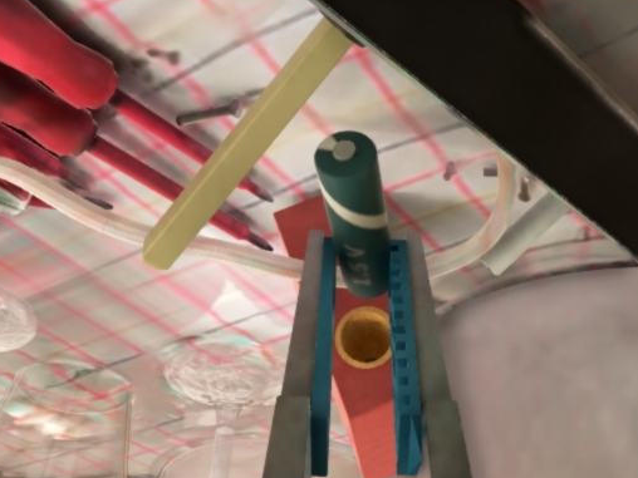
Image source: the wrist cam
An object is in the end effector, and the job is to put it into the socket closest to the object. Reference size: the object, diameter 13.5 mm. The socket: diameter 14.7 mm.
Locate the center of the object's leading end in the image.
[369, 274]
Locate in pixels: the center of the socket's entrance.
[366, 336]
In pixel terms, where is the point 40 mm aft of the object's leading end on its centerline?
[348, 171]
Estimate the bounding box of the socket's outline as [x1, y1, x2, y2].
[340, 311, 392, 362]
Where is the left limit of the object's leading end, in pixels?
[343, 279]
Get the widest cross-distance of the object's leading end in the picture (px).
54 px
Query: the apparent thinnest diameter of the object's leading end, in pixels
48 px
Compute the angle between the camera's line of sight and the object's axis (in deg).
32.2°
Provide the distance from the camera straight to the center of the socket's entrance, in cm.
22.1 cm
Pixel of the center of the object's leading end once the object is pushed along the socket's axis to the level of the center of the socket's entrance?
[381, 343]
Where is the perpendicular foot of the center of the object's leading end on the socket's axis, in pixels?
[352, 266]
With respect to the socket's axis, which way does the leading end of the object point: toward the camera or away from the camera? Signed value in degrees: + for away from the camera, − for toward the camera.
-0.7
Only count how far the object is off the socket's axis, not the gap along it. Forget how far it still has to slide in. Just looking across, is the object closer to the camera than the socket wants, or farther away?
closer
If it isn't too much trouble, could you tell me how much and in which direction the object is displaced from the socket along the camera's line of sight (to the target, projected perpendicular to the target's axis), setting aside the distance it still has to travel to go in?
3 mm toward the camera
